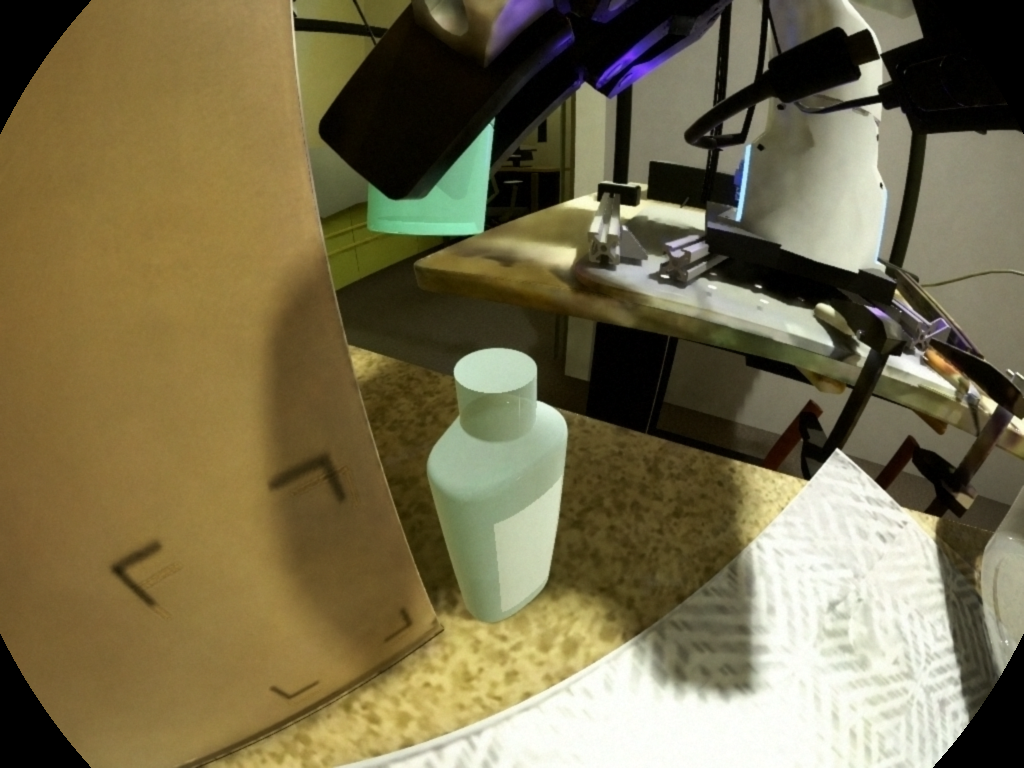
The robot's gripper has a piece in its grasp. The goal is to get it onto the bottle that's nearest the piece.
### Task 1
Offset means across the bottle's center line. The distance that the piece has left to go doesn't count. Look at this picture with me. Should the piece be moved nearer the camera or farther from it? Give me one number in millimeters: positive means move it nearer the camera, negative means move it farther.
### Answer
+6.3 mm
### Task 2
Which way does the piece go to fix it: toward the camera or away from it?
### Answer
Toward the camera, 6.3 mm.
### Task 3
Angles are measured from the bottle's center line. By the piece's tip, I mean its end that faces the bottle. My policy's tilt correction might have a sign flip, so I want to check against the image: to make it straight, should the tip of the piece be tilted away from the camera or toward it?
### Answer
The tip should be tilted away from the camera.
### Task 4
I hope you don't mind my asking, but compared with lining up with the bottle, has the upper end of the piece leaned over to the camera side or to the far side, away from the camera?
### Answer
Far side
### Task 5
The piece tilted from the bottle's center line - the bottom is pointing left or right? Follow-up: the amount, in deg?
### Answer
Left, 8°
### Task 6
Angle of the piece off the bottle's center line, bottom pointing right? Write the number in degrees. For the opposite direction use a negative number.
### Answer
-8
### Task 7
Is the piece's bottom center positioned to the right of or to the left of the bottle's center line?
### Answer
Left
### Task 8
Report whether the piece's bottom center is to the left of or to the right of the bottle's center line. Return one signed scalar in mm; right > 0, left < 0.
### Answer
-11.9
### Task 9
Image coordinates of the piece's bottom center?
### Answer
(425, 229)
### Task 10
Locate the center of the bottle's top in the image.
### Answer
(495, 368)
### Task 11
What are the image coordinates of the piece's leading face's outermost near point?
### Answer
(421, 235)
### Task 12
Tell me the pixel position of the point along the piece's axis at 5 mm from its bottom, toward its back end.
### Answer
(426, 203)
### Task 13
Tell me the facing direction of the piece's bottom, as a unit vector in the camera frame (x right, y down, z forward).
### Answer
[-0.10, 0.88, 0.46]
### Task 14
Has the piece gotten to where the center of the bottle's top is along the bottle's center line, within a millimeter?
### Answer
No
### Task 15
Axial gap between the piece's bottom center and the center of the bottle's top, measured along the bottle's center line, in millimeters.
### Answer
29.0 mm
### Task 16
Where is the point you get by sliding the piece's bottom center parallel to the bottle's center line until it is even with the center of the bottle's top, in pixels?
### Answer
(439, 358)
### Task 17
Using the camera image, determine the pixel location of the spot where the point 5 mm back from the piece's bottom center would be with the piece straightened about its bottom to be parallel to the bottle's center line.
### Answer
(423, 204)
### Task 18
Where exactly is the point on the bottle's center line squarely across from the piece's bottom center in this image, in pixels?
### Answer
(490, 231)
